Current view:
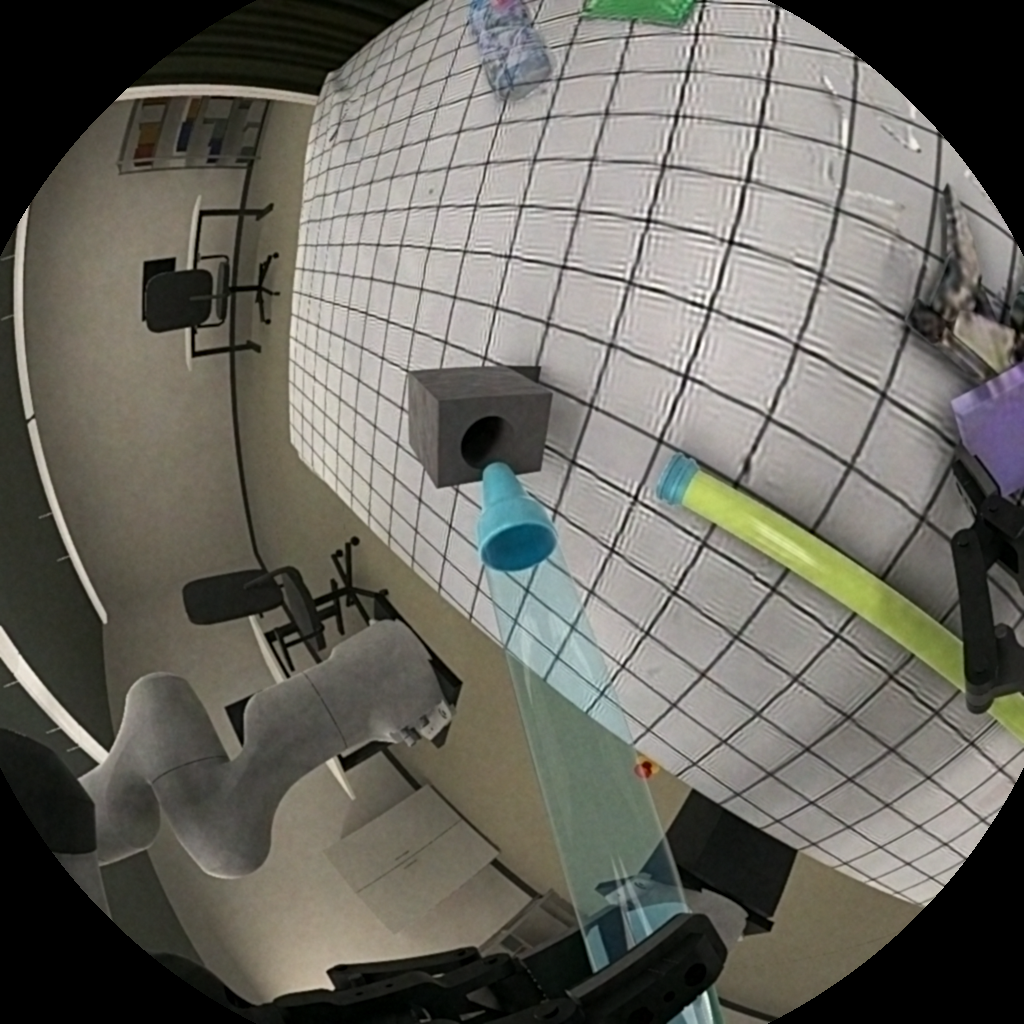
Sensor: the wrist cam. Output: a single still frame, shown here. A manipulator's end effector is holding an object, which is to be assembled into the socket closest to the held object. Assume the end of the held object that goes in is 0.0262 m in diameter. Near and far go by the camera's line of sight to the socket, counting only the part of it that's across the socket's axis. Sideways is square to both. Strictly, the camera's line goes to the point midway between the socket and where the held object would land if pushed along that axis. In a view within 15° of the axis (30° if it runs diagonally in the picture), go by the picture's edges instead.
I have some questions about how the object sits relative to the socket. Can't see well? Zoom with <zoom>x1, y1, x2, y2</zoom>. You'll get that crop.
<zoom>330, 330, 700, 700</zoom>
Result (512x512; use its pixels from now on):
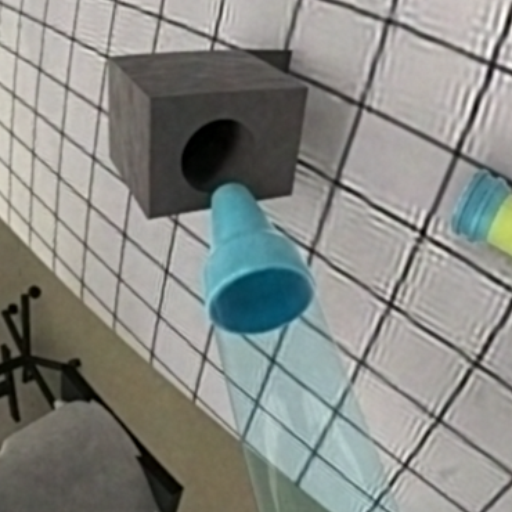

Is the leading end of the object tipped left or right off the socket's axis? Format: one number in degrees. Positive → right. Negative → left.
17

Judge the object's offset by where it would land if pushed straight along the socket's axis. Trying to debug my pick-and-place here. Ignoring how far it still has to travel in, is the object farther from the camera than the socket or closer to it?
Farther

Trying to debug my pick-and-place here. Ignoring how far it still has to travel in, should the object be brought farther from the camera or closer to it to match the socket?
Closer

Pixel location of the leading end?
[229, 196]

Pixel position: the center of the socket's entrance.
[219, 156]

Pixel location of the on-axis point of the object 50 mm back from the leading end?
[266, 315]

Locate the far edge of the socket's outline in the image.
[240, 180]

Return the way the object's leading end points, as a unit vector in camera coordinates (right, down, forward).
[-0.23, -0.72, 0.66]

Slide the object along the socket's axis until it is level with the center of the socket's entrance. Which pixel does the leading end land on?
[219, 184]

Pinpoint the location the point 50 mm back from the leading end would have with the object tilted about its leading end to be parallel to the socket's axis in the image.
[310, 283]
